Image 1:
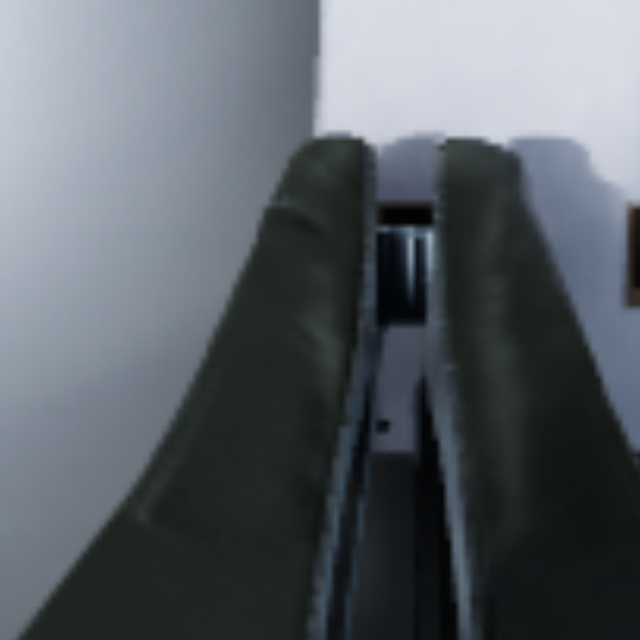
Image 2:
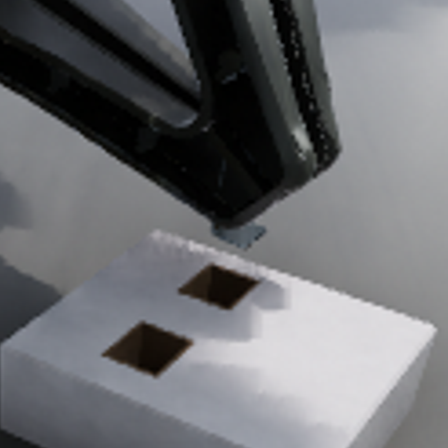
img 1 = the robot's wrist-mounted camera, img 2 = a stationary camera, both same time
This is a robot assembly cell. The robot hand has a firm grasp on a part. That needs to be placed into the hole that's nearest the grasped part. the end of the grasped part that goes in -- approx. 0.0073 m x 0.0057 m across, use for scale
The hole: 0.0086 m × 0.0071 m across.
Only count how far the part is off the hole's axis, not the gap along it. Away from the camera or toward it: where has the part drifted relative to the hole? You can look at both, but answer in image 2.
Away from it
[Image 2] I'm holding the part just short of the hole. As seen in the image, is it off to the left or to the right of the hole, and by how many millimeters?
To the right, 1 mm
